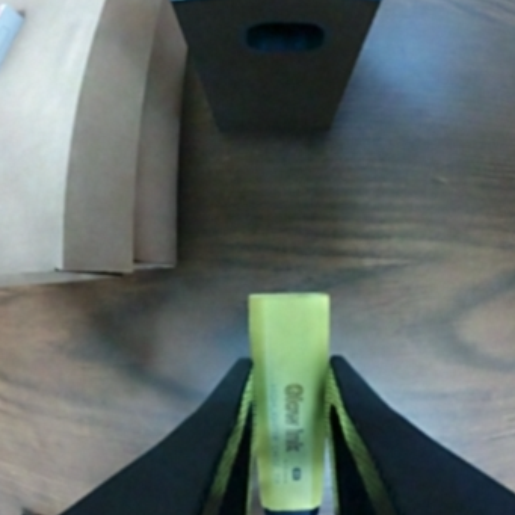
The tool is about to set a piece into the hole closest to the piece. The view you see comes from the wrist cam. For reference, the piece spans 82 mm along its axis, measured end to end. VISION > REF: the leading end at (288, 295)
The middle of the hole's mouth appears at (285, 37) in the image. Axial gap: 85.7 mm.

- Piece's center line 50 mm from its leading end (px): (290, 443)
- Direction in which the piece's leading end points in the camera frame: [-0.01, -1.00, -0.04]
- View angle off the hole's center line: 49°
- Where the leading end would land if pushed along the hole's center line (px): (284, 51)
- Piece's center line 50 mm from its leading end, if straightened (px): (291, 444)
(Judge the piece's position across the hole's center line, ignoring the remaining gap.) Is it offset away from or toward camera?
Away
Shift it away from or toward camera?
Toward
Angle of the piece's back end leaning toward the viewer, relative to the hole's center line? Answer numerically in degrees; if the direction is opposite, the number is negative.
-1
